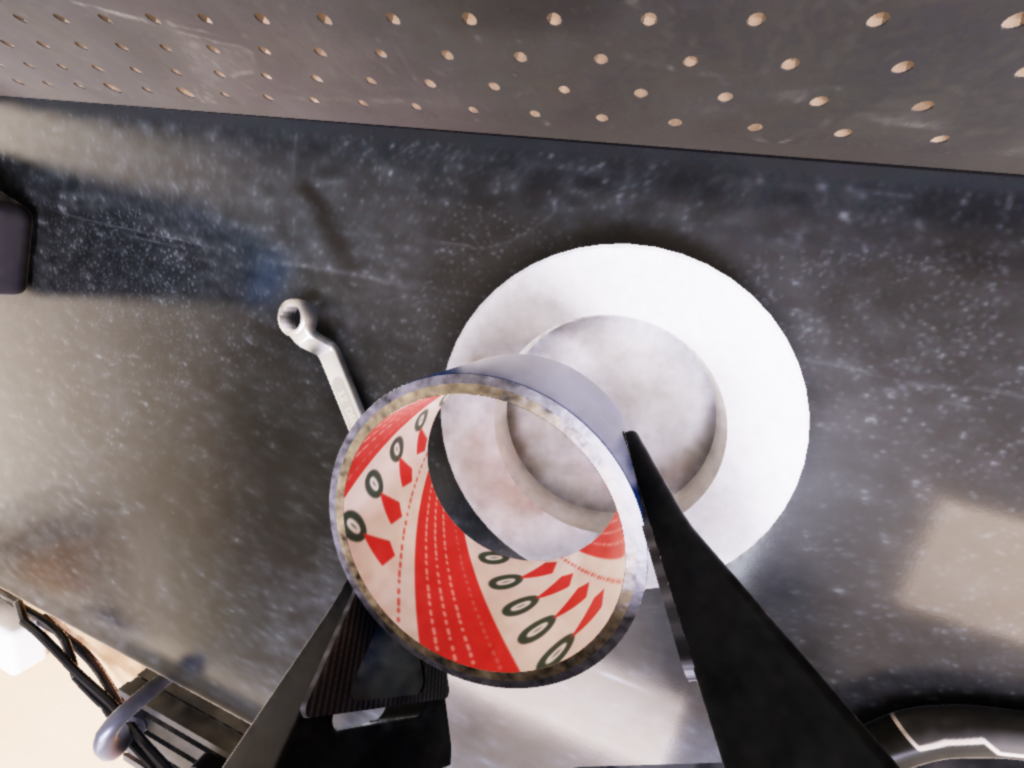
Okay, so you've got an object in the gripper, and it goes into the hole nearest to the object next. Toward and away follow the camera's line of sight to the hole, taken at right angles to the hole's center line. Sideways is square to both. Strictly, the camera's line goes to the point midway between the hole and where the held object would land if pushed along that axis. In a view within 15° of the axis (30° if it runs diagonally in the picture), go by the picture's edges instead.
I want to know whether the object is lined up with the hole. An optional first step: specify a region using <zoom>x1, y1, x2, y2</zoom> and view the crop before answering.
<zoom>350, 198, 920, 768</zoom>
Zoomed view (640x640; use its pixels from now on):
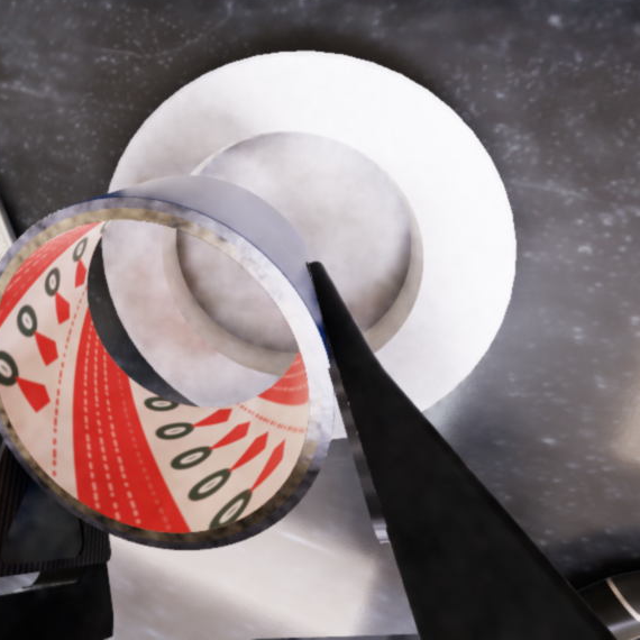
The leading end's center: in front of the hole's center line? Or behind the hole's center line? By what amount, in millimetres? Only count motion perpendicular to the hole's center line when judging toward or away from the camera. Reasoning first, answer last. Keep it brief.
Leading end at (189, 303), hole at (282, 259)
Gap along the axis ≈ 13.8 mm
Pushed straight in, it lands at (199, 288)
Its miss has a component of 62.4 px away from the viewer
Scale that way ≈ 2.73 px/mm
Offset = 62.4 / 2.73 = 22.9 mm
Final answer: behind, 22.9 mm
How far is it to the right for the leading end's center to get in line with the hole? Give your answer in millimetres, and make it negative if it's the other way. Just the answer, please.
+20.9
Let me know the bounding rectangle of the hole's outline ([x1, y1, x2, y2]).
[162, 131, 423, 376]
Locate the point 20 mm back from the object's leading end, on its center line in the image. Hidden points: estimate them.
(171, 329)
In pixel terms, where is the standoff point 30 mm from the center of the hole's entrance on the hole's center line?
(275, 291)
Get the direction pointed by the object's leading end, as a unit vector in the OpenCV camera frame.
[0.27, -0.17, 0.95]
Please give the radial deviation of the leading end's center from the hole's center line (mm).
31.0 mm
